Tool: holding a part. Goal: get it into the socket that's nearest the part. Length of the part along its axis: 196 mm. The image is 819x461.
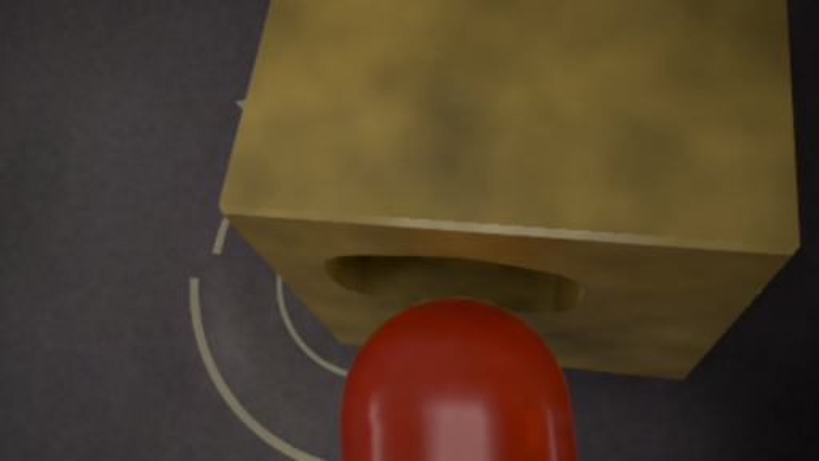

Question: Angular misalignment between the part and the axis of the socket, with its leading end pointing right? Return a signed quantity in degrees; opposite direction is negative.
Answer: -12
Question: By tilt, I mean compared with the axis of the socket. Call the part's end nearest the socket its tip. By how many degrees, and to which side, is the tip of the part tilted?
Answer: 12° to the left
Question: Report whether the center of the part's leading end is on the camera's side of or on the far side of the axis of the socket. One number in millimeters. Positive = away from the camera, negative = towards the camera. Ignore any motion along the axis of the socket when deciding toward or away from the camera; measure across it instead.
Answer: 0.4
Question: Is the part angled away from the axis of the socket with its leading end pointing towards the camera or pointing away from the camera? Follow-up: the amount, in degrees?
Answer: 2° towards
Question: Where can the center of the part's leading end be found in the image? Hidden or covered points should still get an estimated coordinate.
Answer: (445, 300)
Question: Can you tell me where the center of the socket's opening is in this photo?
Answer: (451, 284)
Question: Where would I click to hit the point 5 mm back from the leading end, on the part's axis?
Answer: (450, 356)
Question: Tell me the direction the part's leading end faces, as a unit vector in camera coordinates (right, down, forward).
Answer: [-0.06, -0.94, 0.35]
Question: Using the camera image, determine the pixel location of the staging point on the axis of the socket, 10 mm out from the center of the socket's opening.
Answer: (437, 396)
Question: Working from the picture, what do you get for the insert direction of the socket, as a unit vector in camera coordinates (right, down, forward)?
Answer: [0.14, -0.92, 0.37]
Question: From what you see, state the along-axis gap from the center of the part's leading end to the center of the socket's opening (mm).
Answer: 1.4
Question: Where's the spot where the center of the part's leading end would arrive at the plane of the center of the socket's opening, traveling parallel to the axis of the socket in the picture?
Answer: (447, 285)
